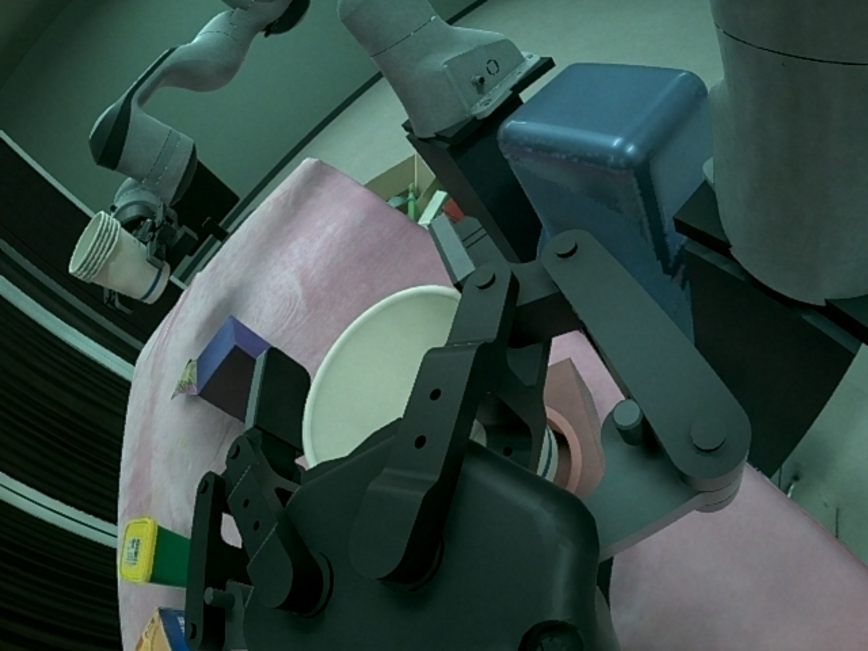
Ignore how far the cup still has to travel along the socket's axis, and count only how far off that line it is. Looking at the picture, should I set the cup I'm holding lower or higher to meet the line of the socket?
higher
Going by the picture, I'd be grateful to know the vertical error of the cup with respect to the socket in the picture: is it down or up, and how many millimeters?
Down, 2.2 mm
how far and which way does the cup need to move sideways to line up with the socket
1.3 mm left
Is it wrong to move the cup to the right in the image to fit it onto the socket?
Yes
